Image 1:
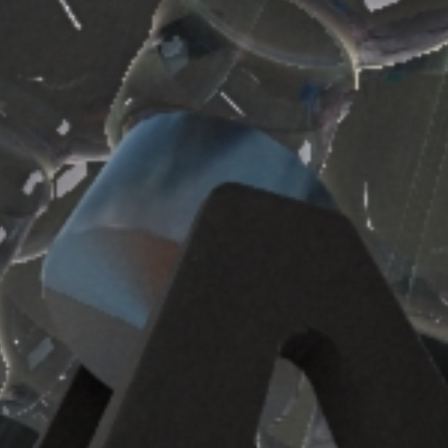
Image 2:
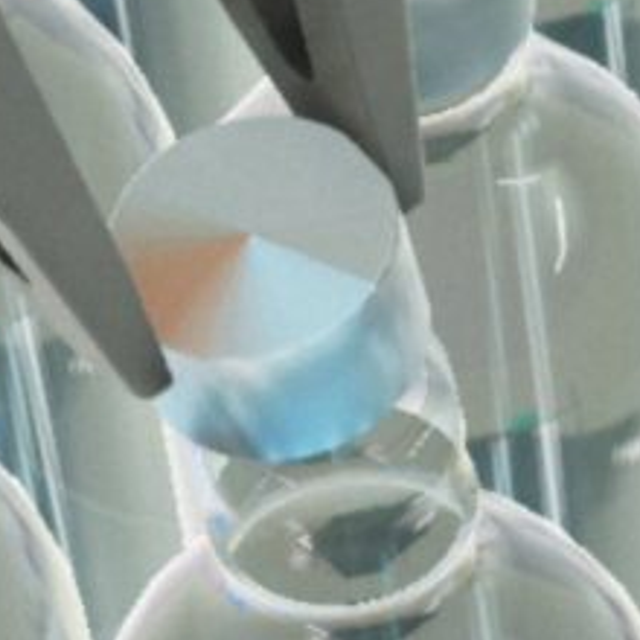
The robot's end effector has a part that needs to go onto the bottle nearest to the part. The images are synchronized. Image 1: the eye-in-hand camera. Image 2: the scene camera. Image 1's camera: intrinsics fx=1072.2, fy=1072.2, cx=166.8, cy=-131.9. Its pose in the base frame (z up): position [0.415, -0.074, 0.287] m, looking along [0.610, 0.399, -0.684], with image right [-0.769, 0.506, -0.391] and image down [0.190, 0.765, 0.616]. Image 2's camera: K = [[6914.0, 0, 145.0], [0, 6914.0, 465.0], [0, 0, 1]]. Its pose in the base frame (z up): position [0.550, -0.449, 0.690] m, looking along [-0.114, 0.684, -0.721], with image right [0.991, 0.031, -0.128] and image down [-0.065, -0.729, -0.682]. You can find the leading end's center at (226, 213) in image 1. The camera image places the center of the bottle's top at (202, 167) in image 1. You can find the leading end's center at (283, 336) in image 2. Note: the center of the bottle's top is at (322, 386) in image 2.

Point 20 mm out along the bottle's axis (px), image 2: (298, 236)
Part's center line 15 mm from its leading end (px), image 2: (254, 246)
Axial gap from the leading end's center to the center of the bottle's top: 3.9 mm
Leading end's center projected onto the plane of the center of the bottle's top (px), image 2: (288, 365)
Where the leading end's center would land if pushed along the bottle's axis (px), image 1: (238, 183)

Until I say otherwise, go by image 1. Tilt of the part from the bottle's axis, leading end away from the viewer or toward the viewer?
Away

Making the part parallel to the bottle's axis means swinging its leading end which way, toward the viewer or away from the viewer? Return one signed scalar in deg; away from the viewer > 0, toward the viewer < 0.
-10

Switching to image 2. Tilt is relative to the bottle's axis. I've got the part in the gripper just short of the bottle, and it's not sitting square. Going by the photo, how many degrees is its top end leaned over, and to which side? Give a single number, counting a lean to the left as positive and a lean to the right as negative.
5°

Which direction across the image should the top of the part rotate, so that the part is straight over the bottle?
Right
